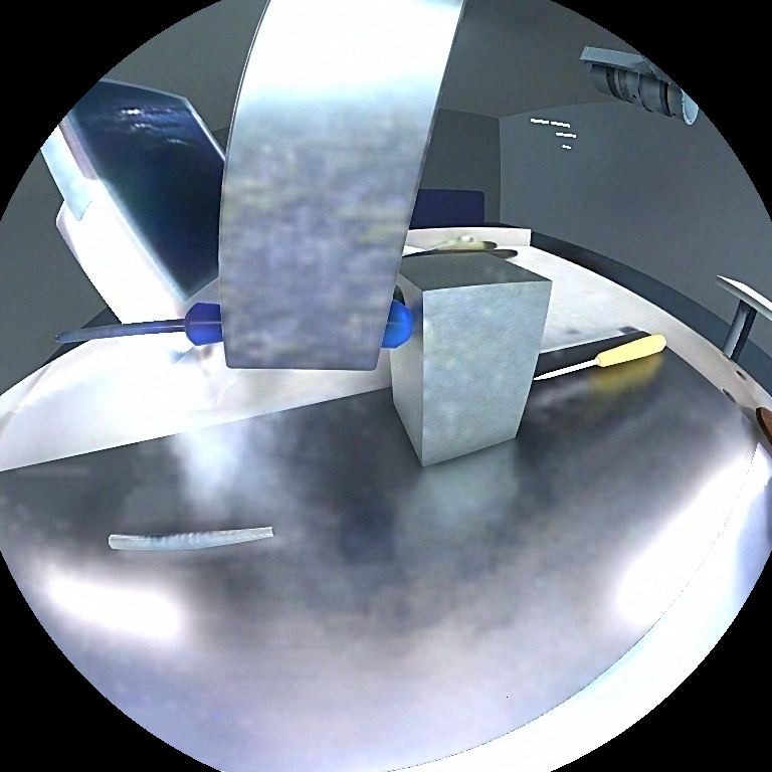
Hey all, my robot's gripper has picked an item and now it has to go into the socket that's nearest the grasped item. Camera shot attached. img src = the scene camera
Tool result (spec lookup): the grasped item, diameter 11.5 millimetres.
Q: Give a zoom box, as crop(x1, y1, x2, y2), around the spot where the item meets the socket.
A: crop(340, 250, 510, 420)
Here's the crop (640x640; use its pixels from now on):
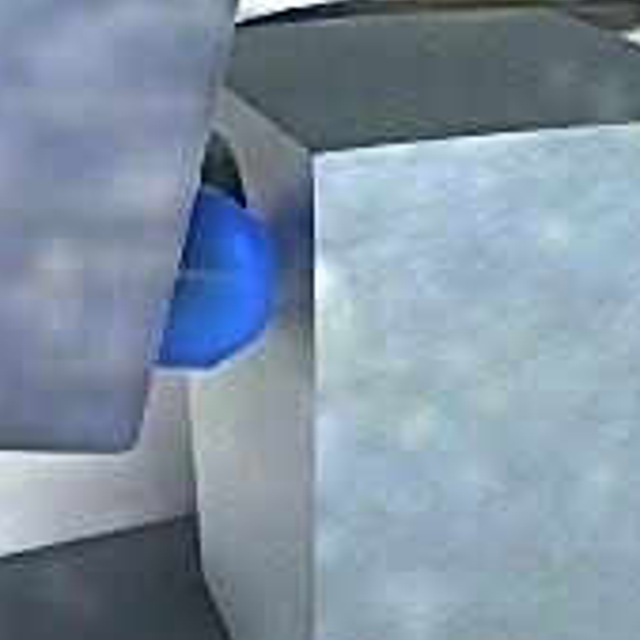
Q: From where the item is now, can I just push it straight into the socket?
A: No. Tilt the item's tail end 12.3° toward the bottom of the picture and 5.2° to the far side, pivoting on its leading end. Move the item 4.6 mm toward the top of the picture and 8.7 mm to the far side. Then slide it straight in.
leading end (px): (250,281)
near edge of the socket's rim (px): (248,209)
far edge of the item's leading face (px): (224,281)
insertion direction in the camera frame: [0.96, -0.21, 0.16]
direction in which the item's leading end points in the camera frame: [0.96, -0.02, 0.29]
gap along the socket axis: 1.3 mm
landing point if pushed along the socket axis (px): (271,278)
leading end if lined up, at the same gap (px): (206,218)
